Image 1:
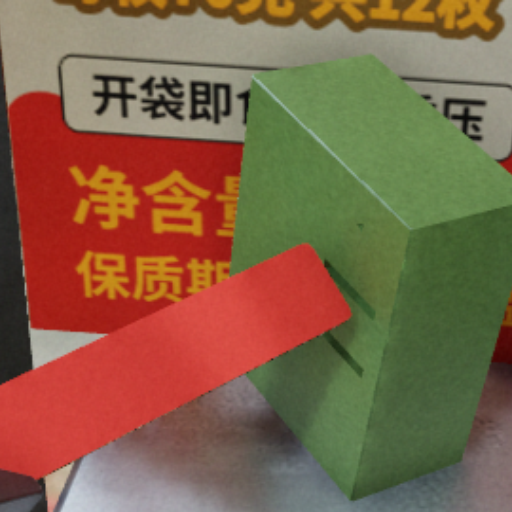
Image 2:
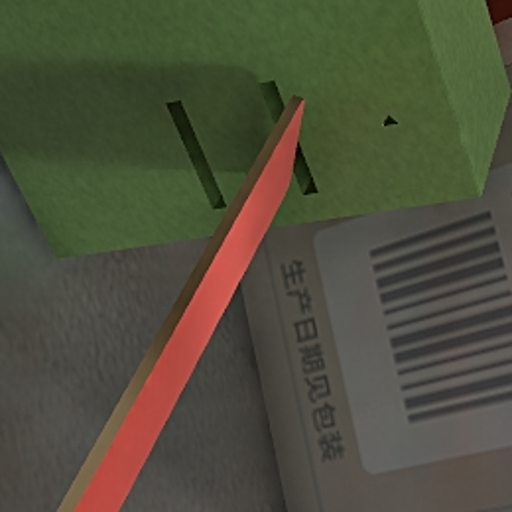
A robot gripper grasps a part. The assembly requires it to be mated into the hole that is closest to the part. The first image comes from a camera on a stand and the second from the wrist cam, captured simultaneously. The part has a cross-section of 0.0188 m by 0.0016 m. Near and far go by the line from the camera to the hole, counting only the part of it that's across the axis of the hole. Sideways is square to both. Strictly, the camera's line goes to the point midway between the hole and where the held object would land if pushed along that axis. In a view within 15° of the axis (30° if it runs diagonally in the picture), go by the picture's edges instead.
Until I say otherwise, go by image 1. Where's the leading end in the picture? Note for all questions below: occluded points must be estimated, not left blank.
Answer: (330, 279)

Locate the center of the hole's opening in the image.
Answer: (349, 289)

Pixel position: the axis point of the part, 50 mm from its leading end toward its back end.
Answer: (130, 377)

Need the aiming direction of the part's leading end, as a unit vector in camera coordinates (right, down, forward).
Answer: [0.76, -0.44, 0.48]

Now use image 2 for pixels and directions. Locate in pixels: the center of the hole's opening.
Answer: (289, 139)

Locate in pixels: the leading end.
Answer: (292, 140)

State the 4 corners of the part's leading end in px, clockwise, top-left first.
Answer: (295, 91), (305, 94), (289, 186), (279, 182)

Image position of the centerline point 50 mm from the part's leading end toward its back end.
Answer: (151, 399)

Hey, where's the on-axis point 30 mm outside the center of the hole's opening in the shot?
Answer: (225, 255)

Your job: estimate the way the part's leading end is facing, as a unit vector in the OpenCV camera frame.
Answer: [0.39, -0.68, 0.63]

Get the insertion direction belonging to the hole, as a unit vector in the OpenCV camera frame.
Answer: [0.33, -0.57, 0.75]

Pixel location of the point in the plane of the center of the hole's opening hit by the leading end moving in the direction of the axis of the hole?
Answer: (299, 126)

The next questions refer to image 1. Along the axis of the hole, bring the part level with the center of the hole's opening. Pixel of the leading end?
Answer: (346, 275)

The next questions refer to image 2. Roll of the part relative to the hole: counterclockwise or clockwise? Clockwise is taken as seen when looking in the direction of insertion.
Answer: Clockwise

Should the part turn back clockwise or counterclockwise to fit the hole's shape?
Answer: counterclockwise

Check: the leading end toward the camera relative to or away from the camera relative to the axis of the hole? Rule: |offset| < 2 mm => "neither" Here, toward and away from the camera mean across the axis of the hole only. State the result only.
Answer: Toward

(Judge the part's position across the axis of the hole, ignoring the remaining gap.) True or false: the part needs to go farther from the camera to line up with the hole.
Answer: True

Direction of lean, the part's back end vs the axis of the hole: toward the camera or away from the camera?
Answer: Away

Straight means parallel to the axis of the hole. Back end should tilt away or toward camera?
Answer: toward

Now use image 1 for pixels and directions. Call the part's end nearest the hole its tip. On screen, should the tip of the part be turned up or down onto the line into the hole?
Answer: down

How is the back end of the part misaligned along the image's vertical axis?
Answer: Tilted down

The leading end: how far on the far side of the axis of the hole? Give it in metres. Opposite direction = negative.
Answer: -0.0004
